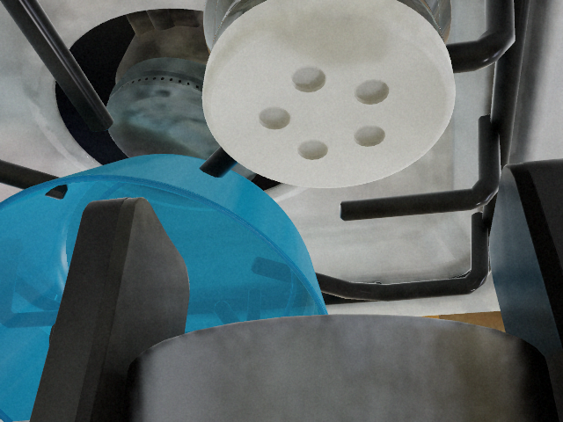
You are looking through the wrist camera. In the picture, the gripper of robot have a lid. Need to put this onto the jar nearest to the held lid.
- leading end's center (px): x=332, y=375
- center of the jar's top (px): x=327, y=117
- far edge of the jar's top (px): x=328, y=192
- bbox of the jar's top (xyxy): [202, 11, 456, 191]
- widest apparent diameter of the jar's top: 254 px
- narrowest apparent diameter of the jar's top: 178 px
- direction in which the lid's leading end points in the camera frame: [0.00, -0.88, 0.47]
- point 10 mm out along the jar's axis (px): x=328, y=166
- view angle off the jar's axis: 46 deg
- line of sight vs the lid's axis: 77 deg
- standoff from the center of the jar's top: 43 mm
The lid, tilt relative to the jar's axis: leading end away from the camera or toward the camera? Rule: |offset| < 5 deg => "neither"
toward
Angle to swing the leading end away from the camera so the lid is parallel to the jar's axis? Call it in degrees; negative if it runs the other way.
7
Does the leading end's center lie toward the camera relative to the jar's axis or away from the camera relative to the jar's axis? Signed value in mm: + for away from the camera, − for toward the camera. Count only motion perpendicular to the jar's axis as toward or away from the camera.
-4
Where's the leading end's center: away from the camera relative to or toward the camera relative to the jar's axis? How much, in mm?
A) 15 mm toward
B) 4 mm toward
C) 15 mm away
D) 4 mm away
B
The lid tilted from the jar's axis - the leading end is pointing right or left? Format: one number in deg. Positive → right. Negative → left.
-1
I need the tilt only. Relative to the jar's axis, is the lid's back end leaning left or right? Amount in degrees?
right, 1 deg
